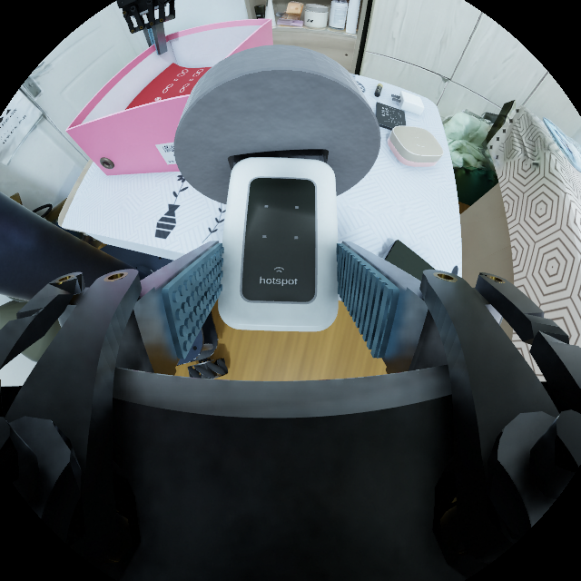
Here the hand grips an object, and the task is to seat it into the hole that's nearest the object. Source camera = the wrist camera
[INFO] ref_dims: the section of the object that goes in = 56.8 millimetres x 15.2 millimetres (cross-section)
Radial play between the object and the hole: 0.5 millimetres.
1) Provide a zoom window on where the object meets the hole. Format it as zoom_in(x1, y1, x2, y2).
zoom_in(210, 110, 460, 360)
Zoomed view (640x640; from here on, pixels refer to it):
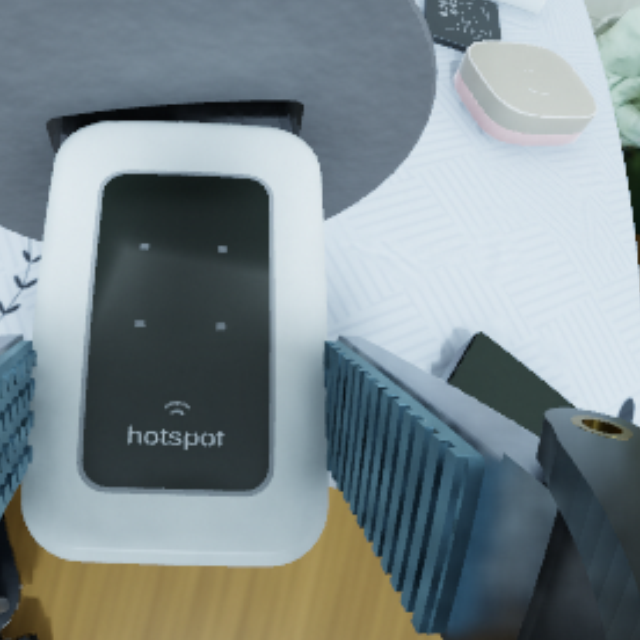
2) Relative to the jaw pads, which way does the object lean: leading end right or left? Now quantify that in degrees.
2 deg right
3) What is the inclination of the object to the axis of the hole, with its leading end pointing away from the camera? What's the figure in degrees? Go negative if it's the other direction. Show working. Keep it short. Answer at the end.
Leading end at (188, 136)
50 mm back along its center line: (179, 343)
If it were straight, that would be at (206, 333)
The difference has a component of 10.0 px away from the camera
At about 2.04 px/mm, that's 10.0 / 2.04 = 4.9 mm
Its rear end leans asin(4.9 / 50) = 6° that way, so its leading end points towards the camera
So: -6
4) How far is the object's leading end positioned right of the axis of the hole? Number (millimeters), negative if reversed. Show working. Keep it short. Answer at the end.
Leading end at (188, 136), hole at (175, 128)
Gap along the axis ≈ 2.7 mm
Pushed straight in, it lands at (188, 128)
Its miss has a component of 12.4 px right
Scale that way ≈ 4.42 px/mm
Offset = 12.4 / 4.42 = 2.8 mm
So: 2.8
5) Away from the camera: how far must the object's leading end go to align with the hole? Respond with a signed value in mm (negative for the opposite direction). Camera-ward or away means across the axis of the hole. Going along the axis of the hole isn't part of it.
-0.2
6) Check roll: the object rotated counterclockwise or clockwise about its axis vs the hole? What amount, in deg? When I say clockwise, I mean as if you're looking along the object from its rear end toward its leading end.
3 deg clockwise
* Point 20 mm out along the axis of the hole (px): (180, 195)
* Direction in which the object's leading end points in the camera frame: [0.03, -0.99, 0.10]
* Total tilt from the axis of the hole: 8 deg
